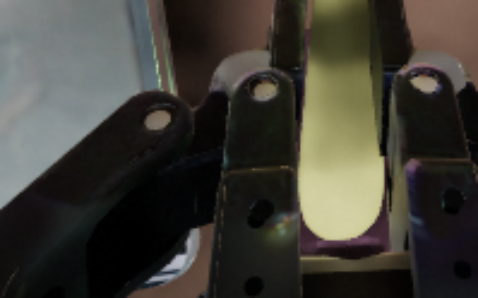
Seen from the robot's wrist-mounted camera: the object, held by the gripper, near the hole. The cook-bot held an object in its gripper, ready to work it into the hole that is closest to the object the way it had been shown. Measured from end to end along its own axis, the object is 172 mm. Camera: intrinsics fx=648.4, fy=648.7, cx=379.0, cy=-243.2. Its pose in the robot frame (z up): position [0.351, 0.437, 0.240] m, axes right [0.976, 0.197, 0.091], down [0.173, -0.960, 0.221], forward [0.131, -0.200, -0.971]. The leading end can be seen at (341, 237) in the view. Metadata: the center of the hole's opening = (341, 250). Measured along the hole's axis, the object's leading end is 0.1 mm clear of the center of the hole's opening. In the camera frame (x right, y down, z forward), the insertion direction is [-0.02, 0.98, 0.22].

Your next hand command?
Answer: Move the object 3.7 mm toward the camera. Then push it straight in.
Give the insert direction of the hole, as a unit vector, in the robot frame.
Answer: [0.18, -0.98, 0.00]
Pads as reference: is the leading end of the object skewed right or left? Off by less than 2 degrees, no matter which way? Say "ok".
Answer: ok
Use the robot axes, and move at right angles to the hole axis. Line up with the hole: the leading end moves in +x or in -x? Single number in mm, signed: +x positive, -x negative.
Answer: -0.1
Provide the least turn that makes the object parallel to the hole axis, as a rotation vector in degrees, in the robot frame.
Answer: [0, 0, 0]
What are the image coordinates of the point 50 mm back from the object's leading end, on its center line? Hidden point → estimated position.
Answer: (342, 80)
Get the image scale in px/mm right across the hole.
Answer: 3.7
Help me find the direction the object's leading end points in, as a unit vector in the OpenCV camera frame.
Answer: [-0.02, 0.98, 0.21]
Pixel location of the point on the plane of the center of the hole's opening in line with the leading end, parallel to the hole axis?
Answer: (341, 237)
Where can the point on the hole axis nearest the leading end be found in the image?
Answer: (341, 250)
